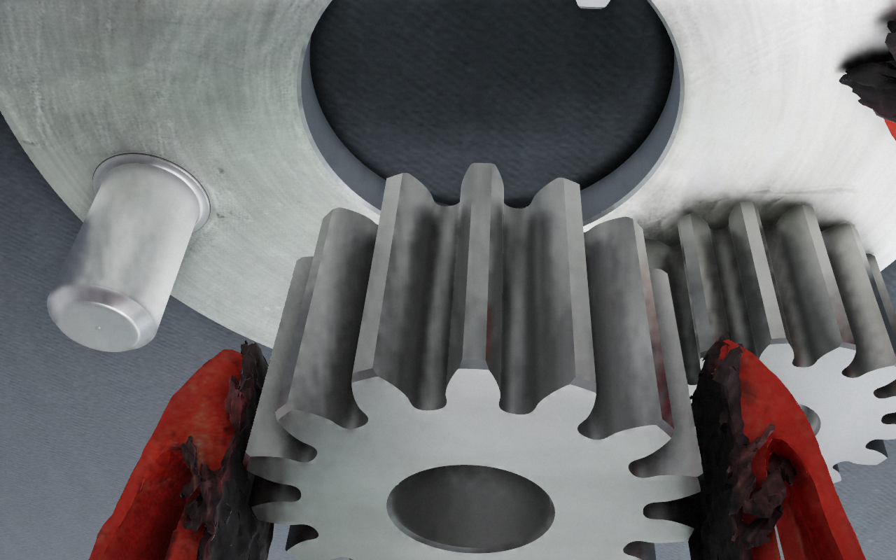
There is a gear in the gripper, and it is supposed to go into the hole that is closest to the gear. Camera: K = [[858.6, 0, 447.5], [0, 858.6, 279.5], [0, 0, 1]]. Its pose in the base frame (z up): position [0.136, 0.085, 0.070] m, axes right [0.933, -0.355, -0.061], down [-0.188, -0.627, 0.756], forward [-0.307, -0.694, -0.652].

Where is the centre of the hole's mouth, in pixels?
[487, 113]

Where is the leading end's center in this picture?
[479, 311]

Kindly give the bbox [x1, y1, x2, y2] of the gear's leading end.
[295, 161, 667, 421]

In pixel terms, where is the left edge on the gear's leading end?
[293, 302]

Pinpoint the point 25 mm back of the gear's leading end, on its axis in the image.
[470, 506]

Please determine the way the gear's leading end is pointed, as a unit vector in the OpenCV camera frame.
[0.06, -0.70, 0.71]

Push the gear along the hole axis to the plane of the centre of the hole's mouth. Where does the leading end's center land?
[487, 133]

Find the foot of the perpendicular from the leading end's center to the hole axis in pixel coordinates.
[478, 292]

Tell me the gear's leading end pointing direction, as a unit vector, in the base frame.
[-0.03, -0.07, -1.00]

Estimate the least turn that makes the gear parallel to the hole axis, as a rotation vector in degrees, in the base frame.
[4, -2, 0]

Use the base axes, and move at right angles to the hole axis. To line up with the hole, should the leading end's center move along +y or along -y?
+y

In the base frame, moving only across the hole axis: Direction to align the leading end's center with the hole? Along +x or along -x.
+x

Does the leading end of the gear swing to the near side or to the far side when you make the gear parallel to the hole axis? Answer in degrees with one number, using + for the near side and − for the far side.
5

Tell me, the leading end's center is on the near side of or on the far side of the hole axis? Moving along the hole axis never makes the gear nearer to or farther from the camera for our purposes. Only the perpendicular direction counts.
far side

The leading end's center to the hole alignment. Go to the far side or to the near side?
near side

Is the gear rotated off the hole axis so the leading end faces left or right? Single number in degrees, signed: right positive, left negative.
0
